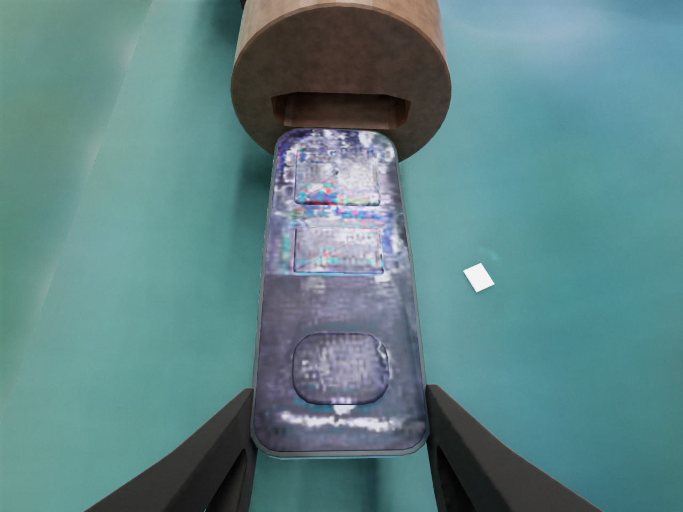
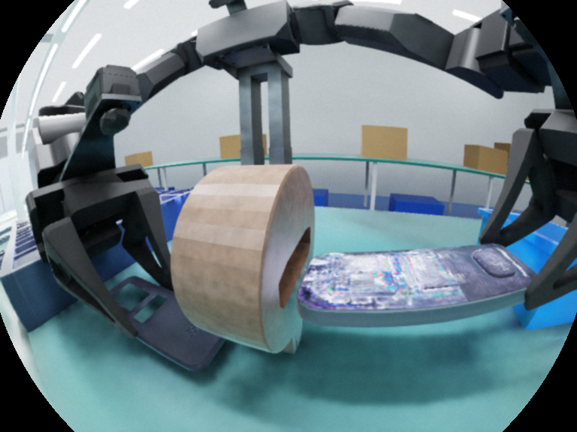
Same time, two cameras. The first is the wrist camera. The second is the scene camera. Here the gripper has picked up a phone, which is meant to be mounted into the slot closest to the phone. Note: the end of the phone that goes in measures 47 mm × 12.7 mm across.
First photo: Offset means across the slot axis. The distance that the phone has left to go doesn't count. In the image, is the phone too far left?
Yes

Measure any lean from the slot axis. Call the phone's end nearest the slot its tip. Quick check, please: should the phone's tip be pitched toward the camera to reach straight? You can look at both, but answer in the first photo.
Yes

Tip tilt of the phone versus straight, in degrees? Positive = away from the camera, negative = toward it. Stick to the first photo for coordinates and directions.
+6°

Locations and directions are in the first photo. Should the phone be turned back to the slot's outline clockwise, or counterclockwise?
counterclockwise

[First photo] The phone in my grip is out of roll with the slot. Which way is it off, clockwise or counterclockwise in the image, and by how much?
Clockwise, by 2°.

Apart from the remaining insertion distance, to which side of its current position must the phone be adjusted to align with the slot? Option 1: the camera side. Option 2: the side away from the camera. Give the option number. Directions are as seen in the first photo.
1

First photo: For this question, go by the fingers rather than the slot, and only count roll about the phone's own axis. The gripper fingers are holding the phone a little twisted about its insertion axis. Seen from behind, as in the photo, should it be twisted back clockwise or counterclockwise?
Counterclockwise

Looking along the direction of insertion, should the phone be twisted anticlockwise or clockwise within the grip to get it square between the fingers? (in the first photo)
anticlockwise

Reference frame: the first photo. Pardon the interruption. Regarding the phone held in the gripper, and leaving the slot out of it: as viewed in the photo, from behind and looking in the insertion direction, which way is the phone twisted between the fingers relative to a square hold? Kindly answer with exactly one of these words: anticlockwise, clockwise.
clockwise
